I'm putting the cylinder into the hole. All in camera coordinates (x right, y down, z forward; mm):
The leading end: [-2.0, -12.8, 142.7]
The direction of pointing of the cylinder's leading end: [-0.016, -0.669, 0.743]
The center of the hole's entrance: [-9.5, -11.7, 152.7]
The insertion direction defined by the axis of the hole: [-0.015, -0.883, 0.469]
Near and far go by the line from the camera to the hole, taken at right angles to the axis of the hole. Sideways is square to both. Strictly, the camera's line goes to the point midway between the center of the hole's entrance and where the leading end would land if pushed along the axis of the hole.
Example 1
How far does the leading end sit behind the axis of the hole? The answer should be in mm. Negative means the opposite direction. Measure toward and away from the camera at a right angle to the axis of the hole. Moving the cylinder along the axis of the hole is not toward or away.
-10

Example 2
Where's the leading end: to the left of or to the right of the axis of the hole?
Right

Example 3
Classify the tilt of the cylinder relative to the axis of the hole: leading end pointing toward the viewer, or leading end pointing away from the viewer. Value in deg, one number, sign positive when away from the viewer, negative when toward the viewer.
20

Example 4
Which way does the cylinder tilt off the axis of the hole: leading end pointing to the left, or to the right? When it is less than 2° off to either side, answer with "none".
none
